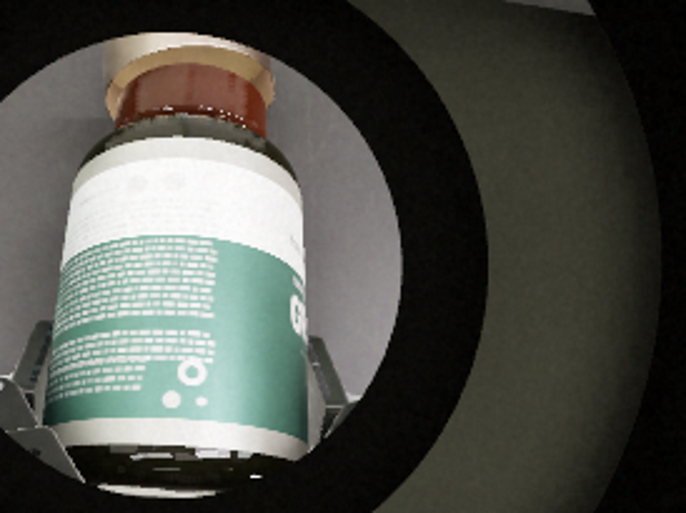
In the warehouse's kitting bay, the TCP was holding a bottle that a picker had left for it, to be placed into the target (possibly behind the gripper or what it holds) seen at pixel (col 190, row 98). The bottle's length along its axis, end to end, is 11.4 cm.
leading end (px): (191, 113)
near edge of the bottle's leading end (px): (188, 63)
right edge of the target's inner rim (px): (273, 91)
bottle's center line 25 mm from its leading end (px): (187, 182)
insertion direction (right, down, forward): [-0.09, -0.87, 0.49]
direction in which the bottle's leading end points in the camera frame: [0.03, -0.83, 0.56]
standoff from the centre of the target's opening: 0.006 m
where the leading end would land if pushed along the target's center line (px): (190, 97)
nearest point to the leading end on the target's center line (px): (191, 113)

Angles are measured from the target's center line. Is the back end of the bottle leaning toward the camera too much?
Yes

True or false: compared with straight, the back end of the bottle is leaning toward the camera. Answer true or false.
true

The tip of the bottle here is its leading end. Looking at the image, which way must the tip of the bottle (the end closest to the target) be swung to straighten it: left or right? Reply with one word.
left

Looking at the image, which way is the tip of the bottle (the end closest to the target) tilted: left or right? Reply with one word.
right
